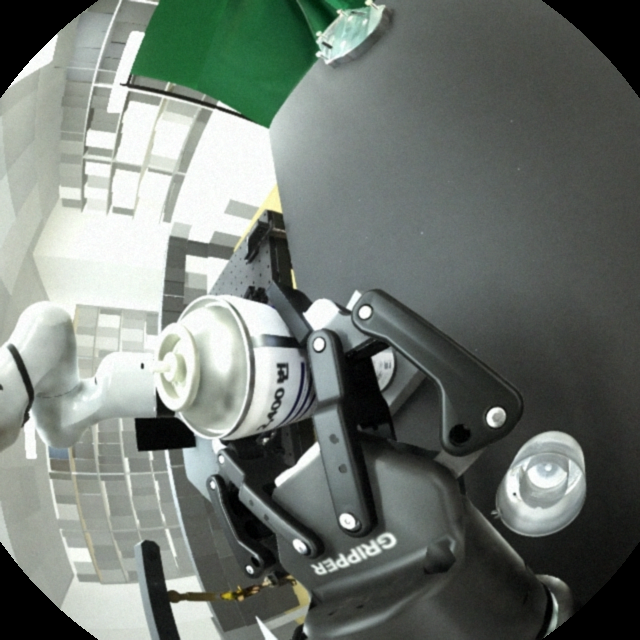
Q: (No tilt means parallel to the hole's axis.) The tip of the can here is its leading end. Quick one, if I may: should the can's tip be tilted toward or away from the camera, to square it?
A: Toward
